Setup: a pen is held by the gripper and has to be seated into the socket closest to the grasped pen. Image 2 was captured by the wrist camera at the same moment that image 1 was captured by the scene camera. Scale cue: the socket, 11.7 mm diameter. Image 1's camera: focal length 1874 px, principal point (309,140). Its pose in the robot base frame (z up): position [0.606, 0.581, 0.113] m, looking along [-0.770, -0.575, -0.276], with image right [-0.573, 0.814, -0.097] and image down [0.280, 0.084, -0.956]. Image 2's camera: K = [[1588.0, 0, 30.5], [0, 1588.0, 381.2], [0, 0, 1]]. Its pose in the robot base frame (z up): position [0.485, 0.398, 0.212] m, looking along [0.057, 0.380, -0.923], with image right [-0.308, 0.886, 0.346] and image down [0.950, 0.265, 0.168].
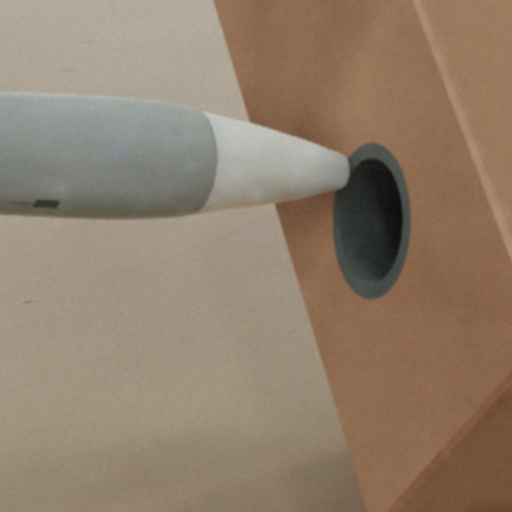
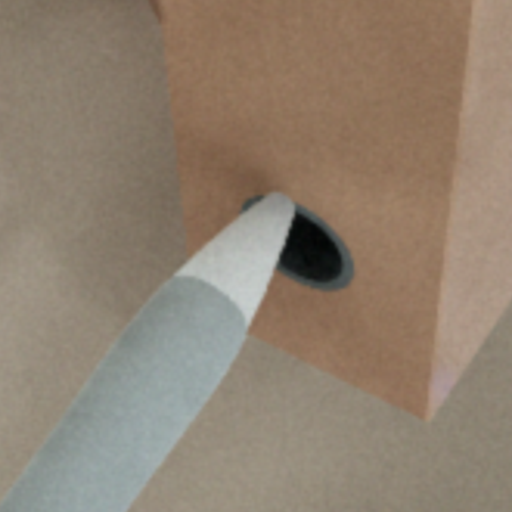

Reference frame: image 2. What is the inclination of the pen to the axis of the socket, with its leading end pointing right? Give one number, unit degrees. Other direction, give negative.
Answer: -2
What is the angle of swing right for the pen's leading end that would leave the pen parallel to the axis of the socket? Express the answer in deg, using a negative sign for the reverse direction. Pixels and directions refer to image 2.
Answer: 2
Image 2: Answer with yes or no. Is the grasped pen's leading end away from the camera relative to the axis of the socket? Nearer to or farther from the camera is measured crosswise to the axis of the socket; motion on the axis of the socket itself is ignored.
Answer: No
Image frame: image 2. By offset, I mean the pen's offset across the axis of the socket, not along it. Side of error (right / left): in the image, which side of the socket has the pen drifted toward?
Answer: Left
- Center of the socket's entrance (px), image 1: (370,220)
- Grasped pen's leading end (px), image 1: (341,171)
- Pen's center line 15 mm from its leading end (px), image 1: (199,163)
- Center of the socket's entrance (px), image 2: (296,243)
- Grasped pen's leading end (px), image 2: (282,202)
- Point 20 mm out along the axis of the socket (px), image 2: (197,376)
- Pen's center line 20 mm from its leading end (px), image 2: (184,339)
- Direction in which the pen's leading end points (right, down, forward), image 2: [0.56, -0.74, 0.37]
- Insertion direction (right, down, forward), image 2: [0.58, -0.73, 0.35]
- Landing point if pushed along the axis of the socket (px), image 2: (283,200)
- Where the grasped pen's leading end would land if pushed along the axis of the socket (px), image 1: (344,171)
